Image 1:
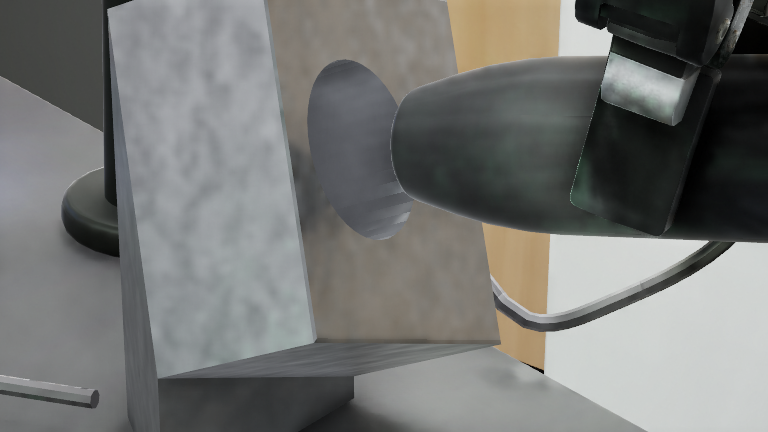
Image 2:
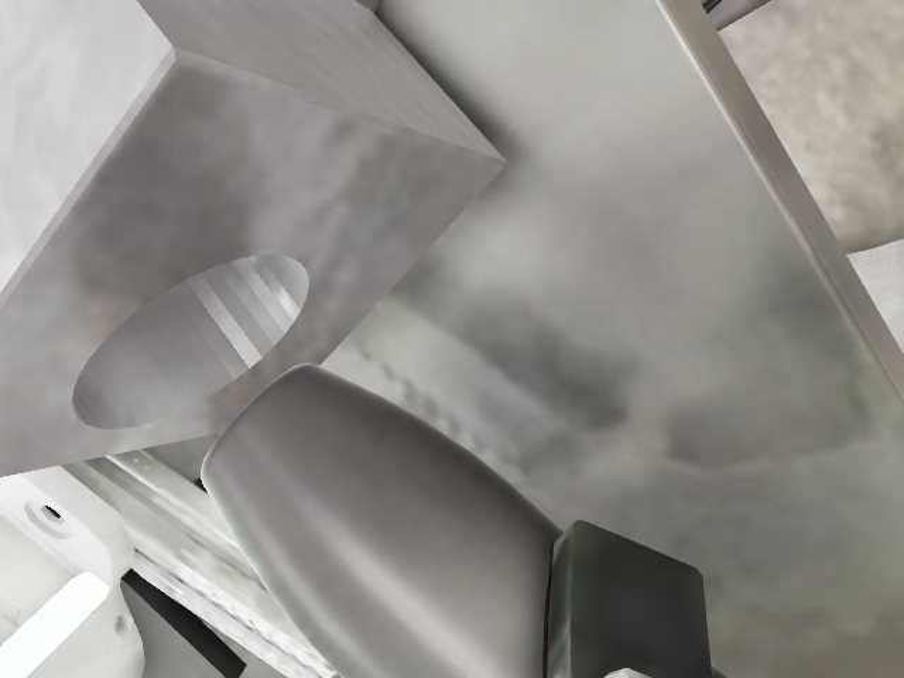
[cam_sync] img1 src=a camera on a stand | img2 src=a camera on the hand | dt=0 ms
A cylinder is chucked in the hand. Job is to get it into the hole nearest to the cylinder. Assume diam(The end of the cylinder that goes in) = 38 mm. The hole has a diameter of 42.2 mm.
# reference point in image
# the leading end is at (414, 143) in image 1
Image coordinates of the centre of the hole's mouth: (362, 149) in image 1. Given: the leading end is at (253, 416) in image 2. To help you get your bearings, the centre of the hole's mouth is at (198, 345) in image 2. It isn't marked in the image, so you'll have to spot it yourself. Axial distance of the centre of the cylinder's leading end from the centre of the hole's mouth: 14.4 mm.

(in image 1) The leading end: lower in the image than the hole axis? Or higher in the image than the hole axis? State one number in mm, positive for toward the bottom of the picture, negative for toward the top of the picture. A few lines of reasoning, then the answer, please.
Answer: Leading end at (414, 143), hole at (362, 149)
Gap along the axis ≈ 14.4 mm
Pushed straight in, it lands at (362, 158)
Its miss has a component of 8.2 px toward the bottom of the picture
Scale that way ≈ 4.38 px/mm
Offset = 8.2 / 4.38 = 1.9 mm
So: 1.9
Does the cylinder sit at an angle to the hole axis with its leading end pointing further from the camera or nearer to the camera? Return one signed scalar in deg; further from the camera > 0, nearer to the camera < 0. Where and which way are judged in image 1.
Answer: -2
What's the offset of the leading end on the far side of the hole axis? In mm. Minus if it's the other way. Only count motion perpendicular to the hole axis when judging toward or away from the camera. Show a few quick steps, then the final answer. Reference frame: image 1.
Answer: Image 1: leading end at (414, 143), hole at (362, 149)
Image 2: leading end at (253, 416), hole at (198, 345)
Let g be the gap along the axis, d the offset away from image 1's camera, and s the offset downward in image 1
s ≈ 1.9 mm
In image 1 it looks 11.4 mm out along the axis: 0.84 g + 0.54 d = 11.4
In image 2 it looks 14.0 mm out along the axis: 0.91 g - 0.31 d + 0.28 s = 14.0
Solving: g = 14.4 mm, d = -1.2 mm
So: -1.2
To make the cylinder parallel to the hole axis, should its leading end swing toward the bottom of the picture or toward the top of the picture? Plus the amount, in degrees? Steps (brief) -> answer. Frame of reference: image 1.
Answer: Leading end at (414, 143)
50 mm back along its center line: (617, 146)
If it were straight, that would be at (605, 91)
The difference has a component of 56.2 px toward the bottom of the picture
At about 4.66 px/mm, that's 56.2 / 4.66 = 12.1 mm
Its tail end leans asin(12.1 / 50) = 14° that way, so its leading end points toward the top of the picture
So: 14° down
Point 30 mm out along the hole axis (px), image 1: (472, 119)
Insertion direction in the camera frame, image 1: [-0.81, 0.21, 0.54]
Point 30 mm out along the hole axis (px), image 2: (304, 493)
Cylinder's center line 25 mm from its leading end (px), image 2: (369, 522)
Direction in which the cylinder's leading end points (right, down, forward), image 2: [-0.75, -0.66, 0.08]
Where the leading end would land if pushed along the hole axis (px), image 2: (205, 348)
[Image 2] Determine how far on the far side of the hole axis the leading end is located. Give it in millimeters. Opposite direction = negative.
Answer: 2.2
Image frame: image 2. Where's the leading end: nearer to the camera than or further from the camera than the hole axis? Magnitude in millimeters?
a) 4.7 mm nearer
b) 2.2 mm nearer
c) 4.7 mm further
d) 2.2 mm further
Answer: d
